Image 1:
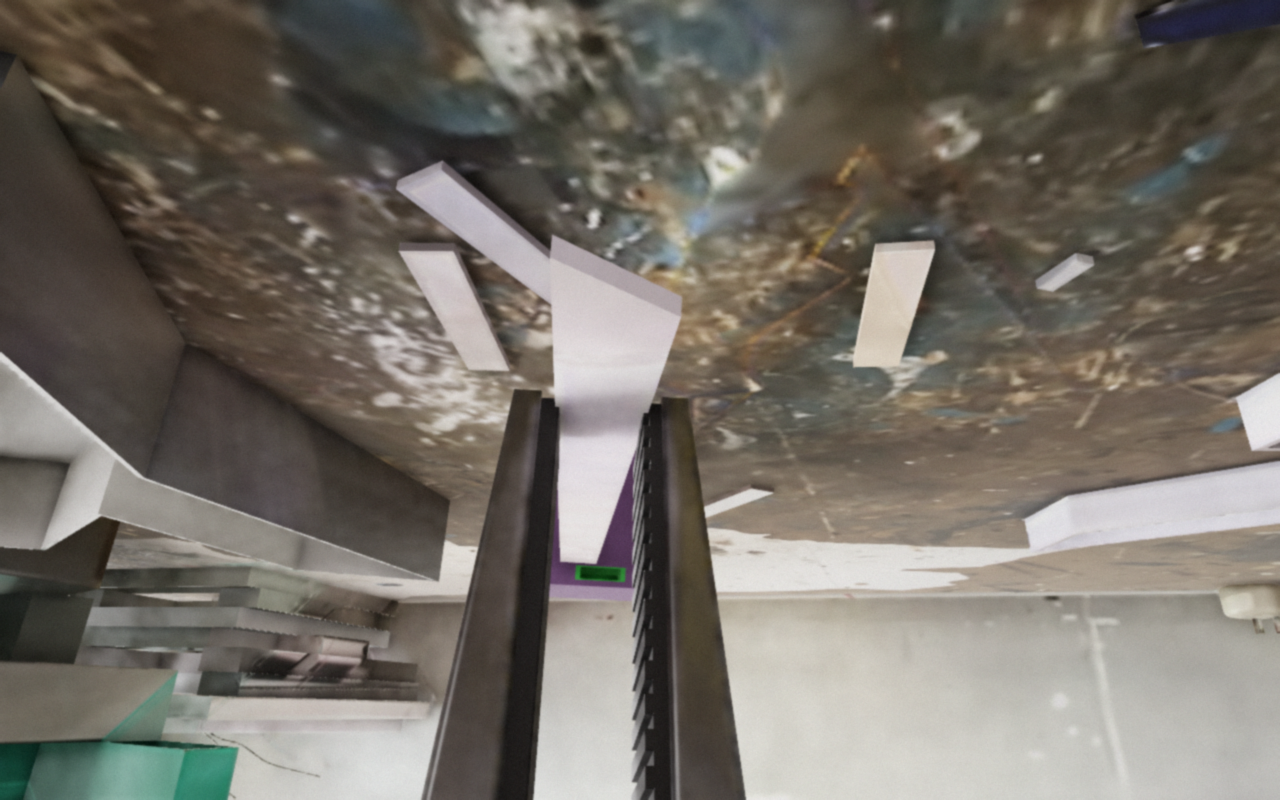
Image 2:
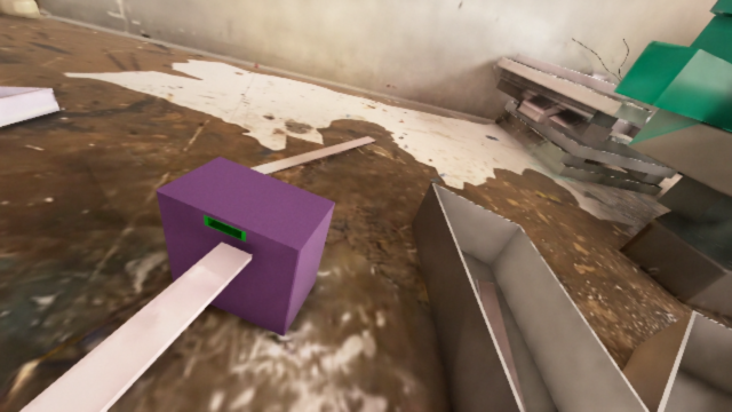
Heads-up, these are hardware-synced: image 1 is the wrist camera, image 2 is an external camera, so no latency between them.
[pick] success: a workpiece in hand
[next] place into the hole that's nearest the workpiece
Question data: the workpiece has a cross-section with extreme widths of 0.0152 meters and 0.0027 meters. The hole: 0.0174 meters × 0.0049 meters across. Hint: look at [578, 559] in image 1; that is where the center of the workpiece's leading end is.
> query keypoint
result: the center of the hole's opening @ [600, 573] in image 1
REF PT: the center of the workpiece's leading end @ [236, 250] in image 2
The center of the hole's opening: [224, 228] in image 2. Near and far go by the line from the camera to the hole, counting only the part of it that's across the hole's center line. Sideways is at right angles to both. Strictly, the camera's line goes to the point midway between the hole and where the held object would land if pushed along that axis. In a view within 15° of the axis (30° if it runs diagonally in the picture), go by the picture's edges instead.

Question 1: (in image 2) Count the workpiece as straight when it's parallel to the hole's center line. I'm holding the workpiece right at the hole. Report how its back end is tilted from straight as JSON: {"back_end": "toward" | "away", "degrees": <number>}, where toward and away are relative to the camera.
{"back_end": "toward", "degrees": 2}
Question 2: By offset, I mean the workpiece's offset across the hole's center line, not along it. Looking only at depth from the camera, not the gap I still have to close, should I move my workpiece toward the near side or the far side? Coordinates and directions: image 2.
Toward the far side.
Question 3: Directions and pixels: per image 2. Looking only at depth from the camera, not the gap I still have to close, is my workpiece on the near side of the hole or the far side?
It's on the near side.
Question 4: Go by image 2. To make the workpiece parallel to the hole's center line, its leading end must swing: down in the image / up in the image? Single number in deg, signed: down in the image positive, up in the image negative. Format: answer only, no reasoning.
-1
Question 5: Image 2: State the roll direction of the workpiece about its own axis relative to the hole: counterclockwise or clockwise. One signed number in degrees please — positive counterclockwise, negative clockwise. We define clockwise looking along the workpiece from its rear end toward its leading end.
0
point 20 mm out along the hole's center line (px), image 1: [602, 565]
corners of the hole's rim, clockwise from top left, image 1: [580, 566], [620, 569], [620, 580], [579, 578]
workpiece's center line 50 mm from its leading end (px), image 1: [581, 542]
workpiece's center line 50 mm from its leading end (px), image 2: [131, 349]
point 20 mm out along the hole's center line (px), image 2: [191, 256]
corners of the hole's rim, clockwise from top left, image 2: [207, 217], [241, 231], [241, 239], [208, 225]
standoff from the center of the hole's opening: 5 mm
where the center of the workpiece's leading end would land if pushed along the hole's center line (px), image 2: [243, 243]
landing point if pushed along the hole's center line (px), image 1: [578, 561]
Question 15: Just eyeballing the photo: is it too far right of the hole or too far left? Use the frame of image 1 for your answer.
It's too far left.
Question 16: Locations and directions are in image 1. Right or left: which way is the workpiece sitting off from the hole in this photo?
left
